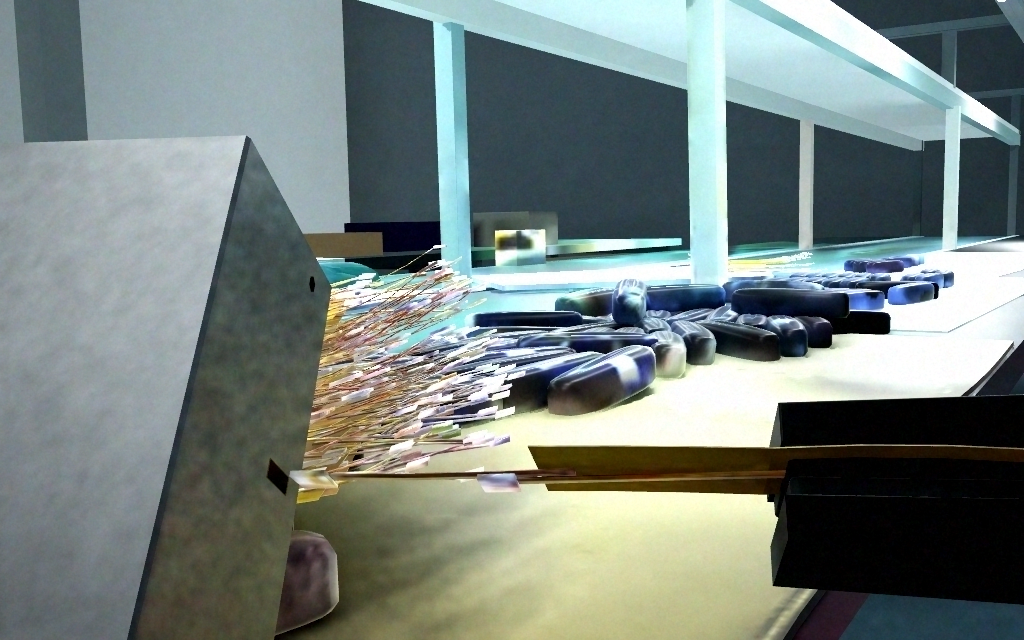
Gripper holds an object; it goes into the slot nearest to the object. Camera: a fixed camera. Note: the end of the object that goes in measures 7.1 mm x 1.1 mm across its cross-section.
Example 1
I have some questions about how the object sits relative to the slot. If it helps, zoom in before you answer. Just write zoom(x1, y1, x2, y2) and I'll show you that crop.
zoom(230, 330, 460, 560)
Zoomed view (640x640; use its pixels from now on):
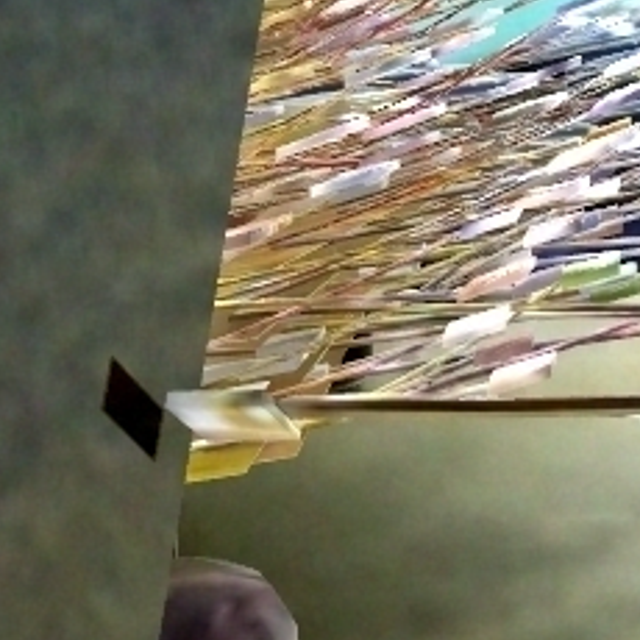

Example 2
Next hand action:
Swing the object's back end 4° away from the camera, pivoting on its leading end. Shift the object 2.0 mm towards the camera. Then guide it straight in.

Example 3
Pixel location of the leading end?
(186, 416)

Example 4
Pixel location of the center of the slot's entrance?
(133, 409)

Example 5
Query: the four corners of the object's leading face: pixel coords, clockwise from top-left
(165, 391), (209, 425), (206, 441), (162, 407)

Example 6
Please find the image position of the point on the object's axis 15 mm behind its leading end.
(418, 415)

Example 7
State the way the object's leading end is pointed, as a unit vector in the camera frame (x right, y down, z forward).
[-0.98, 0.04, 0.19]

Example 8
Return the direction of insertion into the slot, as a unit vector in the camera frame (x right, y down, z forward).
[-0.99, 0.01, 0.12]

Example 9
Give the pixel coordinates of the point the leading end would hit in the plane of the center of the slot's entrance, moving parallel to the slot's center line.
(145, 416)

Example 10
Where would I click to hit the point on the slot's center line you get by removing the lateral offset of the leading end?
(175, 410)

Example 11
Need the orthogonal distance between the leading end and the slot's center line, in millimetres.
2.0
